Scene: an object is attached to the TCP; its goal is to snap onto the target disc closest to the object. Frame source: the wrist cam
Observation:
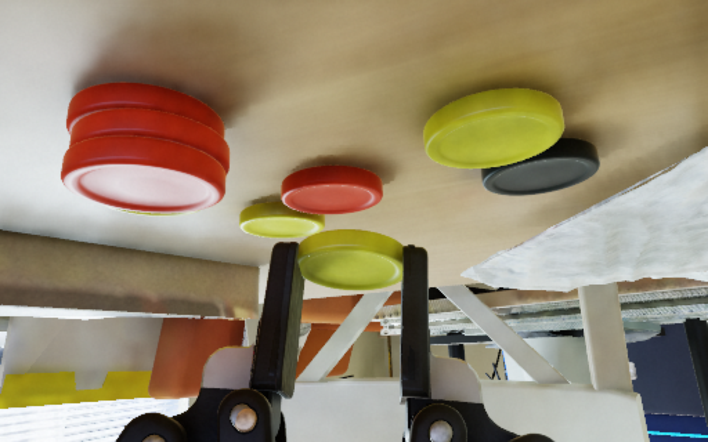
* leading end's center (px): (352, 253)
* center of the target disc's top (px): (332, 200)
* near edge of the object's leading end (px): (353, 227)
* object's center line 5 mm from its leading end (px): (351, 269)
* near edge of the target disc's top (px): (330, 182)
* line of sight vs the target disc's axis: 71°
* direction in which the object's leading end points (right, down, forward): [0.04, -0.88, 0.47]
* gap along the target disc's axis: 19 mm
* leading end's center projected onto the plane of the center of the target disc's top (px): (349, 190)

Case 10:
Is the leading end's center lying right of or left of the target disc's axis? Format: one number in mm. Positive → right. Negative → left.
5

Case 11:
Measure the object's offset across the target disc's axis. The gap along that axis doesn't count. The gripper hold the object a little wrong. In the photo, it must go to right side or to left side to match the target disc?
Left side

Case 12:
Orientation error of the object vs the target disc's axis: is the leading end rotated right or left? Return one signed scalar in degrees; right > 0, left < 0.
5

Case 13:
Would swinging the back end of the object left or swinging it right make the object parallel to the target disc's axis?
right

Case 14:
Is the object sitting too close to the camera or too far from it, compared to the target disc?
Too close

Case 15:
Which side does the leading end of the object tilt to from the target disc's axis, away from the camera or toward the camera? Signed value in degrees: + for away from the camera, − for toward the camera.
12

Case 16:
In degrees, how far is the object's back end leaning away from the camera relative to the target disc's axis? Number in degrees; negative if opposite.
-12
